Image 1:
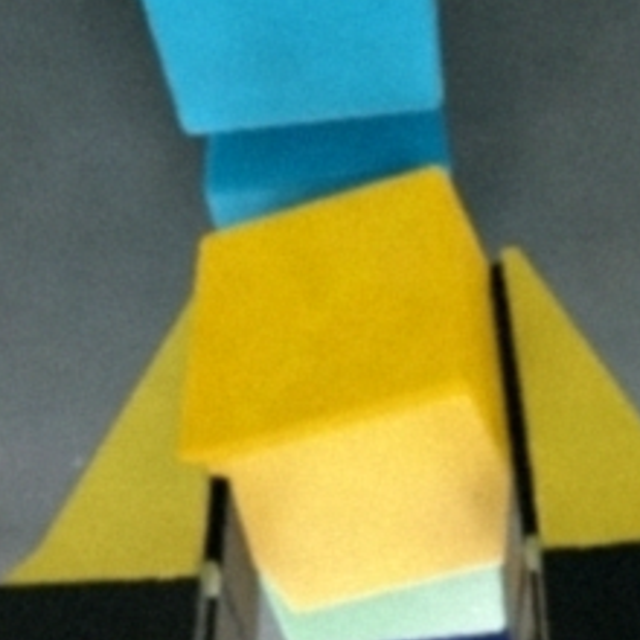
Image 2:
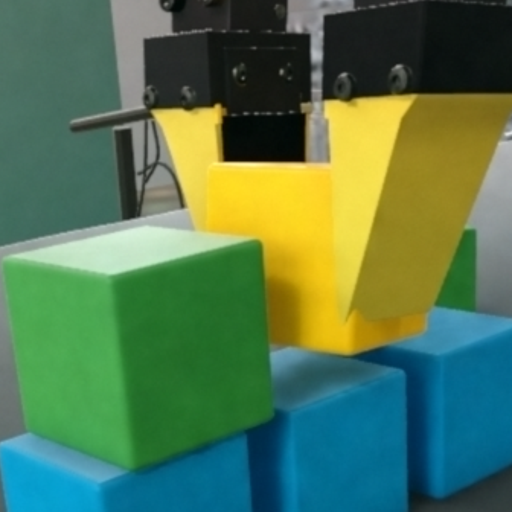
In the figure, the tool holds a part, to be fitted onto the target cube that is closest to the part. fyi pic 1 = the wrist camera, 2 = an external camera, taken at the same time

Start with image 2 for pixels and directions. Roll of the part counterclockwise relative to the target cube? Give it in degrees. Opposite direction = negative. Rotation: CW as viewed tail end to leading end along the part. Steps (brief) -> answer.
Across its leading end, its midline runs from [247, 325] to [391, 344]
Matched to the target cube, that would run from [260, 323] to [379, 347]
So it's rolled about 15° counterclockwise
Answer: 15

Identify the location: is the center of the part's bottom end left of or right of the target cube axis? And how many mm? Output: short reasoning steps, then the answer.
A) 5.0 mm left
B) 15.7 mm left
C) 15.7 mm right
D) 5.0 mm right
Leading end at [316, 335], target cube at [291, 375]
Gap along the axis ≈ 7.3 mm
Pushed straight on, it lands at [318, 373]
Its miss has a component of 27.2 px right
Scale that way ≈ 5.45 px/mm
Offset = 27.2 / 5.45 = 5.0 mm
Answer: D

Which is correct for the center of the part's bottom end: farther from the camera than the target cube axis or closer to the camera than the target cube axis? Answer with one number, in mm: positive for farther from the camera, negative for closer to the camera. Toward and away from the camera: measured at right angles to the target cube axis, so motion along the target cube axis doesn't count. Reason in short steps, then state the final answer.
Image 2: leading end at [316, 335], target cube at [291, 375]
Image 1: leading end at [364, 279], target cube at [340, 250]
Let g be the gap along the axis, d the offset away from image 2's camera, and s the offset to the right in image 2
s ≈ 5.0 mm
In image 2 it looks 7.1 mm out along the axis: 0.96 g + 0.3 d = 7.1
In image 1 it looks 2.8 mm across the axis (right is positive): -0.78 d + 0.63 s = 2.8
Solving: g = 7.3 mm, d = 0.4 mm
Answer: 0.4

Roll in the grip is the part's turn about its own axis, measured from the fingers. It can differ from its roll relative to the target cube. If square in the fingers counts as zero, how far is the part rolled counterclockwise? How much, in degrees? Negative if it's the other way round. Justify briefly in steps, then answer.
Across its leading end, its midline runs from [247, 325] to [391, 344]
Square in the fingers, that would run from [262, 323] to [378, 347]
So it's rolled about 16° counterclockwise
Answer: 16

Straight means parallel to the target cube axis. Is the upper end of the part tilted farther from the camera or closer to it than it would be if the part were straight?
farther

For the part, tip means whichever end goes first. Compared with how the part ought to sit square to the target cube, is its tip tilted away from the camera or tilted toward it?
Toward it

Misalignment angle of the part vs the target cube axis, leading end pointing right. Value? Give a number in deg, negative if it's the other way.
-6

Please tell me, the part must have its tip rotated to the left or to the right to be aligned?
To the right.
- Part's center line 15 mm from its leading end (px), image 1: [368, 384]
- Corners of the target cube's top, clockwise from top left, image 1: [201, 190], [450, 163], [461, 304], [244, 326]
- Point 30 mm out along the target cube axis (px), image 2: [282, 211]
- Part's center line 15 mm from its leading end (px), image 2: [321, 251]
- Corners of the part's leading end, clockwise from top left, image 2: [201, 335], [288, 316], [427, 334], [351, 357]
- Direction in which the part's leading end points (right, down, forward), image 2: [-0.02, 0.96, 0.29]
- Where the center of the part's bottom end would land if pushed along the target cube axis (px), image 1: [361, 230]
